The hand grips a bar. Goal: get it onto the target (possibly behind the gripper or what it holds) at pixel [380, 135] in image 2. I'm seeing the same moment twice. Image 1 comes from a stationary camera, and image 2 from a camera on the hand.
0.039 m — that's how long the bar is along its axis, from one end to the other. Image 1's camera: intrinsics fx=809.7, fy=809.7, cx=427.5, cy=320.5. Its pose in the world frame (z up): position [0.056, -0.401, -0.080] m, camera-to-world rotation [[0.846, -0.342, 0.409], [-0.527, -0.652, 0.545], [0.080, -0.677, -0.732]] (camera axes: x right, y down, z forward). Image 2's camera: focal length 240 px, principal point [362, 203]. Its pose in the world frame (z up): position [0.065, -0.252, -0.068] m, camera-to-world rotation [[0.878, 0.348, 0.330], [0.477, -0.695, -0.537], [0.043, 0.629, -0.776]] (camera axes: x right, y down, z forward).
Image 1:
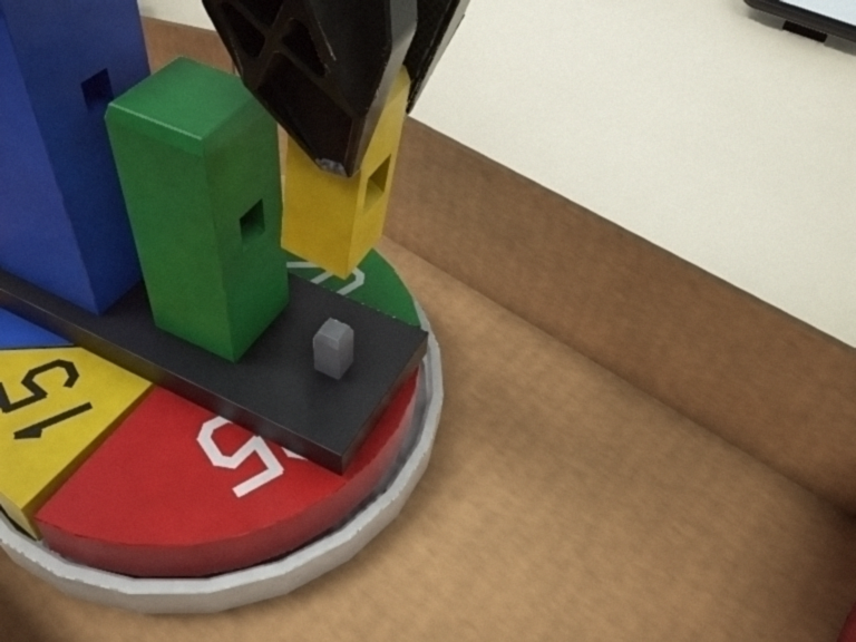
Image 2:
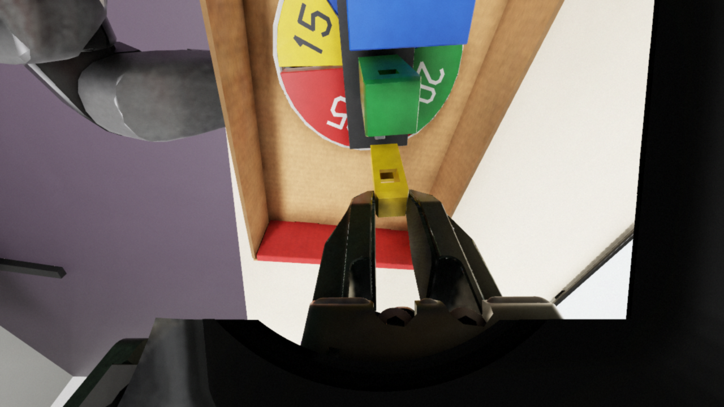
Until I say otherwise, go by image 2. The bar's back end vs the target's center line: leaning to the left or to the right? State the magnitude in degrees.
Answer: 2.4° left

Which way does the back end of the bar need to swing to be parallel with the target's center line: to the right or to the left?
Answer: Right

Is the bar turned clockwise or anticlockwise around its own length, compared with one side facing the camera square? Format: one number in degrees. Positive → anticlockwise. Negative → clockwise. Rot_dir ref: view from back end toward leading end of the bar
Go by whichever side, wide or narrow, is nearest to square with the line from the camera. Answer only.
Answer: -8.4

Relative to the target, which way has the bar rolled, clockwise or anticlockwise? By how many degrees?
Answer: 0.5° anticlockwise

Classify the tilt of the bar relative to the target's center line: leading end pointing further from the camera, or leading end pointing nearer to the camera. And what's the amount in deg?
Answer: 6.5° nearer

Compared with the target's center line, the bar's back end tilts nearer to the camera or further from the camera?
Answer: Further

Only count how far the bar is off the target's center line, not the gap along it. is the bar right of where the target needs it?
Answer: no

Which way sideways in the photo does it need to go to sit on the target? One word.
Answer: right
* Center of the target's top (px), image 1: [333, 328]
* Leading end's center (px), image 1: [331, 242]
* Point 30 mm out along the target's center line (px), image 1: [332, 220]
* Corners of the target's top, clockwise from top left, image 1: [329, 315], [352, 325], [338, 342], [314, 332]
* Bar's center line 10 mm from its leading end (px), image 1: [336, 203]
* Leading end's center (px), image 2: [383, 155]
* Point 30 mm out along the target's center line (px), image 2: [386, 158]
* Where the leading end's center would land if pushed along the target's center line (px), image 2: [379, 135]
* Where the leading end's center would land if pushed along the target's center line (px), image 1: [332, 331]

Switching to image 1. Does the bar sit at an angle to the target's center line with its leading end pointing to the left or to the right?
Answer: Left

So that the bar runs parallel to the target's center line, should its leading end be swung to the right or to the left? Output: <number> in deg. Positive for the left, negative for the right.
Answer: -5.3

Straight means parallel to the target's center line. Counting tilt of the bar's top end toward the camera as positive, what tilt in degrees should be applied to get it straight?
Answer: -4.4°

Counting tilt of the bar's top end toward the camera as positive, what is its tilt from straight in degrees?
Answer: 4.4°
